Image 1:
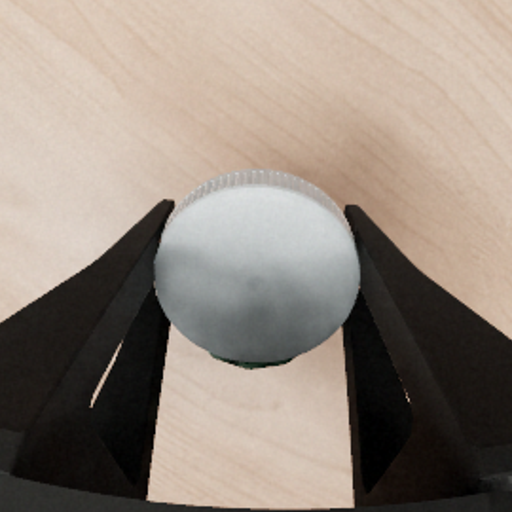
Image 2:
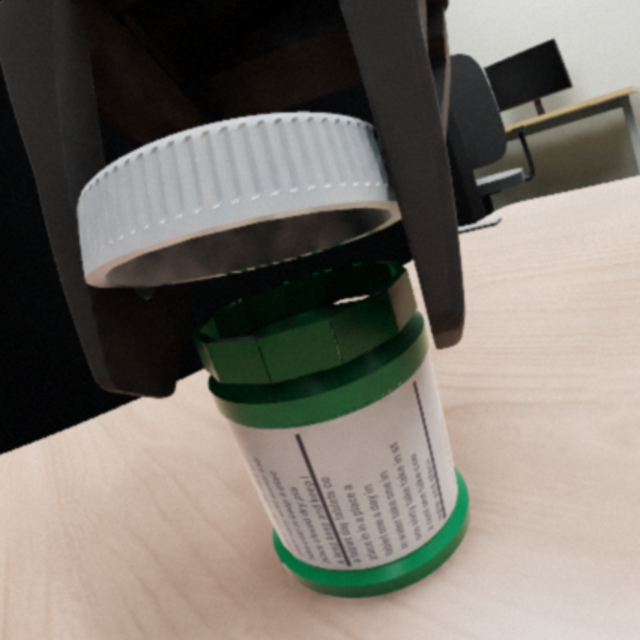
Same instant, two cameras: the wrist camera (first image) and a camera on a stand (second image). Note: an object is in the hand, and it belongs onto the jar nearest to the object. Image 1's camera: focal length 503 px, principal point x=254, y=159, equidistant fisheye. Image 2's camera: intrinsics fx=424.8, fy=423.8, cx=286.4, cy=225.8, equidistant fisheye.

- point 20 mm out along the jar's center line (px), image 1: x=254, y=341
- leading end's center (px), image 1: x=257, y=261
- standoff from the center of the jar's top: 0.0097 m
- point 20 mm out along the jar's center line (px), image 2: x=258, y=175
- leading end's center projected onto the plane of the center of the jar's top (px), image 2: x=273, y=324
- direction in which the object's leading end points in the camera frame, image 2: [0.23, 0.96, -0.18]
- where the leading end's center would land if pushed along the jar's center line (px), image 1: x=257, y=249
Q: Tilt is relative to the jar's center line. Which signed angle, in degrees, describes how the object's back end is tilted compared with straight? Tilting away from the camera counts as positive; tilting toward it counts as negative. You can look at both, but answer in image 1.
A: +13°
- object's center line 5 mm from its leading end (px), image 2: x=241, y=216
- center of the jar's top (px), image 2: x=298, y=296
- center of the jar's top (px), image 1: x=255, y=304
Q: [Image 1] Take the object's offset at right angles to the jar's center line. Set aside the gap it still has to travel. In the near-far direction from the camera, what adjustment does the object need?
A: Move it farther from the camera.
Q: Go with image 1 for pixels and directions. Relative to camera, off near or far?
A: Near
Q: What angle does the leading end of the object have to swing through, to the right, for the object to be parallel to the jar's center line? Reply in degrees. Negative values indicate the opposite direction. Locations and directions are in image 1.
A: -1
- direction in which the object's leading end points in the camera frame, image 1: [0.03, -0.30, 0.95]
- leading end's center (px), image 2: x=249, y=253
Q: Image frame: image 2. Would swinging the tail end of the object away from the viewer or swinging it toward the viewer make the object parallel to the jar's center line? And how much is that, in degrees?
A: 12 deg toward
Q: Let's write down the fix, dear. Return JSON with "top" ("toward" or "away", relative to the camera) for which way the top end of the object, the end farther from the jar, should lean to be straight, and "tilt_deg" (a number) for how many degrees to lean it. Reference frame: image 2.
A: {"top": "toward", "tilt_deg": 12}
